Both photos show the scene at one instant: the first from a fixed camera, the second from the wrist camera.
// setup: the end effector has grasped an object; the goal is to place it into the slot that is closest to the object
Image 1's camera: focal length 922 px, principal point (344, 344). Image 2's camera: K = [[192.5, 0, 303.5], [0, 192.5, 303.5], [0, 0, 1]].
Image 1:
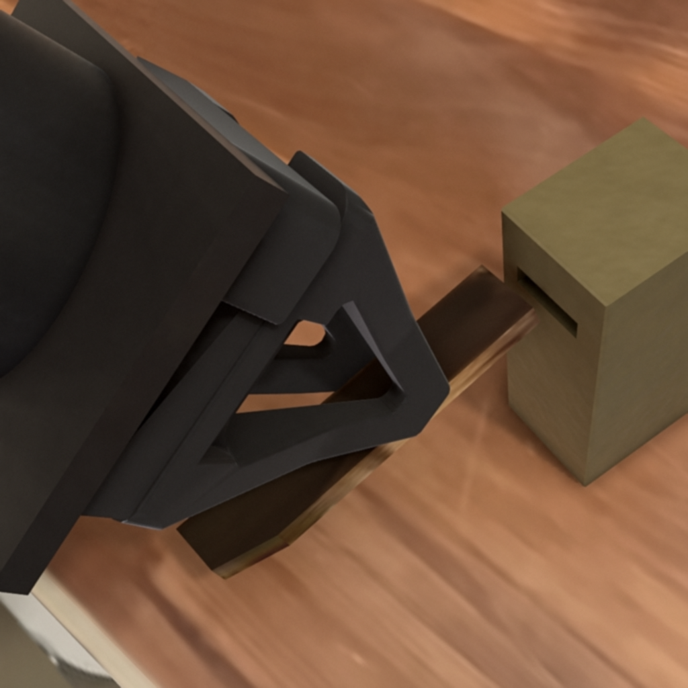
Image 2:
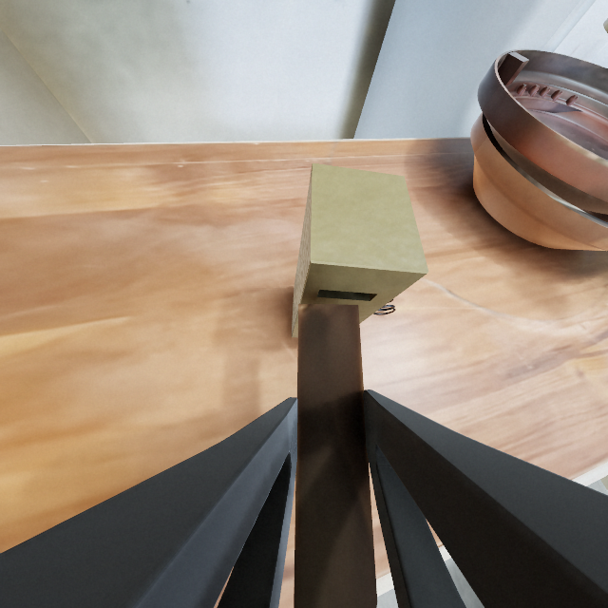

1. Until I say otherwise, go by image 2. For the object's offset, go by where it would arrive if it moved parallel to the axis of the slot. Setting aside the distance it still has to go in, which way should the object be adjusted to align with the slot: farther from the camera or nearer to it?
Farther
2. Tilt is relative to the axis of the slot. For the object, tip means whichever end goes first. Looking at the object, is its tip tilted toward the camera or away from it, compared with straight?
toward
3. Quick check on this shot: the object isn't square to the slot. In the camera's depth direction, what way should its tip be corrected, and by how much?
Away from the camera, 11°
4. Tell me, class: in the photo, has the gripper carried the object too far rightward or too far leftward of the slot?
It has carried it too far leftward.
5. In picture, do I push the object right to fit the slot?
Yes
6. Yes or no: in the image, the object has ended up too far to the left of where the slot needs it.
Yes
